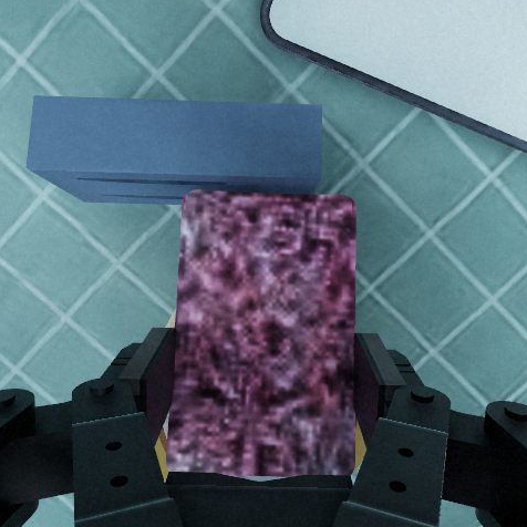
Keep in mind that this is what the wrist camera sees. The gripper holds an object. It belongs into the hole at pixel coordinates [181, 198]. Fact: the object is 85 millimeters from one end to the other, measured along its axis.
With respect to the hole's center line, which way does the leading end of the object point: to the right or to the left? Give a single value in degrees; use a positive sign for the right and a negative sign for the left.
0
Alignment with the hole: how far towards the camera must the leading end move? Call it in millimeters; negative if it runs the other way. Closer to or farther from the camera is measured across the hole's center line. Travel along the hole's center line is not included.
-22.7
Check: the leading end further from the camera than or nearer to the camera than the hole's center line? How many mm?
nearer, 22.7 mm
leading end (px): (270, 192)
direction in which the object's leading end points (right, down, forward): [0.03, -0.98, 0.17]
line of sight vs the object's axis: 77°
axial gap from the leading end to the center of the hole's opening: 1.8 mm
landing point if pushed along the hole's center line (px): (270, 187)
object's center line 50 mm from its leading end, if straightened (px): (265, 352)
